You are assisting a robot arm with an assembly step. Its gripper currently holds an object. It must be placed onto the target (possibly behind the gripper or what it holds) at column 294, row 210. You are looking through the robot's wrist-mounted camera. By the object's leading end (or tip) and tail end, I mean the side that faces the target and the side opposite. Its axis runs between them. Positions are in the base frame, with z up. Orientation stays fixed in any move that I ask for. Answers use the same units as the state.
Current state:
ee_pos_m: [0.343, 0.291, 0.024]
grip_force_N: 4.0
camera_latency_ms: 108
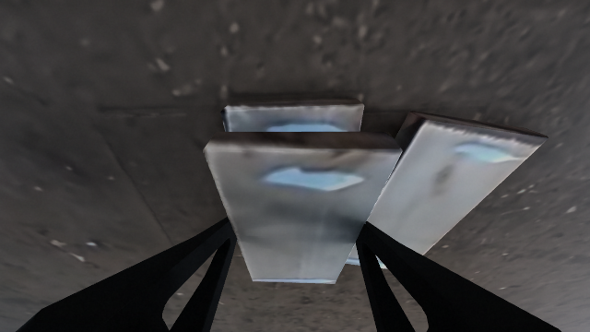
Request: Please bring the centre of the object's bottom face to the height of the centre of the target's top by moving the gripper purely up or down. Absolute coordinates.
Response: [0.343, 0.291, 0.012]

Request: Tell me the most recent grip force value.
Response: 4.0 N

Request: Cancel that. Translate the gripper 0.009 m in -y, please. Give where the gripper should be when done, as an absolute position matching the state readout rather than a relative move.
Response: [0.343, 0.282, 0.024]
